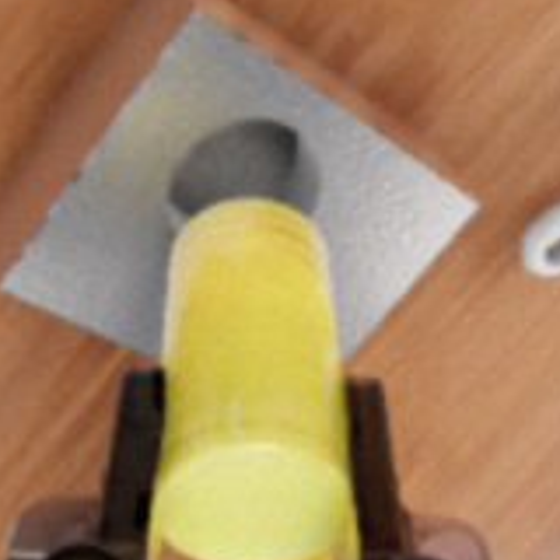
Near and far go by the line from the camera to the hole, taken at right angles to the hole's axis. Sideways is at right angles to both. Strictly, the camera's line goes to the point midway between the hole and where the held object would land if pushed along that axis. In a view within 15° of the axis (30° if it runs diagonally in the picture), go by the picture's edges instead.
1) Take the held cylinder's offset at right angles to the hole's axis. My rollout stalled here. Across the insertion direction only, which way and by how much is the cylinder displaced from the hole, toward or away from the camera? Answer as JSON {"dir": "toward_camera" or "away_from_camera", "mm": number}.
{"dir": "away_from_camera", "mm": 3}
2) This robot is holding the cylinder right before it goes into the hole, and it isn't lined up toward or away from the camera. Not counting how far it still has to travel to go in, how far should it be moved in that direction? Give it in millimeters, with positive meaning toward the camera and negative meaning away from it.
+3 mm
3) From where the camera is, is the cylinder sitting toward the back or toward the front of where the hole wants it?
back
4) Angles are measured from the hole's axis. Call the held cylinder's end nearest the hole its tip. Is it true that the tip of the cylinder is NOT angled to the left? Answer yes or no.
yes
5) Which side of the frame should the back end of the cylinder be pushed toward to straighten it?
Right
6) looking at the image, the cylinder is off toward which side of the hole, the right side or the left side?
the left side
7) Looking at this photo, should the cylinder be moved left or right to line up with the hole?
It should be moved right.
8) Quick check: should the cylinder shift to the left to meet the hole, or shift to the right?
It should shift to the right.
